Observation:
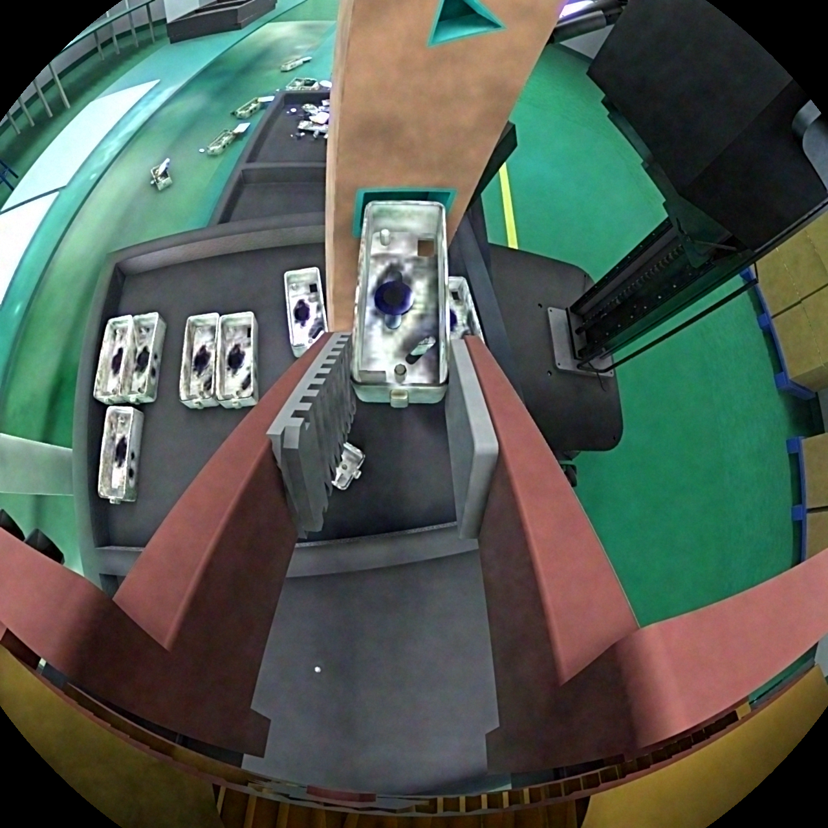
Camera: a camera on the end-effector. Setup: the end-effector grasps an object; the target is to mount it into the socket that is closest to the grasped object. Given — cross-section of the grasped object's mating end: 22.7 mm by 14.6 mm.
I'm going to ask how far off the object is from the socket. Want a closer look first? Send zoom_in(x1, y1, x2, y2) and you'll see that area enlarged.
zoom_in(320, 140, 640, 460)
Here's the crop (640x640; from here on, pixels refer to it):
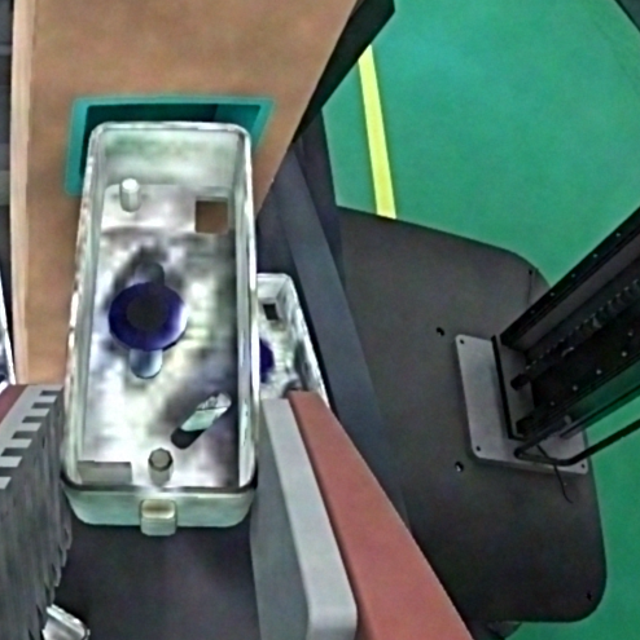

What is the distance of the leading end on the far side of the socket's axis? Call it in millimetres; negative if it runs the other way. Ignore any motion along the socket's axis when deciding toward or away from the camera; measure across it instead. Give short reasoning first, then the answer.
Leading end at (170, 148), socket at (166, 145)
Gap along the axis ≈ 1.4 mm
Pushed straight in, it lands at (168, 143)
Its miss has a component of 1.9 px nearer to the camera
Scale that way ≈ 4.31 px/mm
Offset = 1.9 / 4.31 = 0.4 mm
Answer: -0.4

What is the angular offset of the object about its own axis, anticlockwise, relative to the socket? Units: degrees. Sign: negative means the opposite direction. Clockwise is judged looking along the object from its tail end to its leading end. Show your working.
Across its leading end, its midline runs from (105, 148) to (236, 151)
Matched to the socket, that would run from (105, 140) to (234, 158)
So it's rolled about 10° anticlockwise
Answer: 10

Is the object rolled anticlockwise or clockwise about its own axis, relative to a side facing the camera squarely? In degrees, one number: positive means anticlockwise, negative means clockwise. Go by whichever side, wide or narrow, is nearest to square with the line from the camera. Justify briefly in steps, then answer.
Across its leading end, its midline runs from (105, 148) to (236, 151)
Square to the camera, that would run from (105, 147) to (236, 152)
So it's rolled about 1° anticlockwise
Answer: 1

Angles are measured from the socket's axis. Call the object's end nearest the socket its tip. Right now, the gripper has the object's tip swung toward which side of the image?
Right

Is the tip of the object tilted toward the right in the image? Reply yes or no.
yes

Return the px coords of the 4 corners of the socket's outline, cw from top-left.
(87, 105), (261, 105), (231, 182), (77, 189)

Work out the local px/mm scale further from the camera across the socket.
4.3

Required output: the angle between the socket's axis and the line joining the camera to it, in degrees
46°

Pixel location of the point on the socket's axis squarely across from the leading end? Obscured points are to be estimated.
(168, 151)

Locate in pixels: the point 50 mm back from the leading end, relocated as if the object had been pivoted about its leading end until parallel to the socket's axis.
(260, 442)
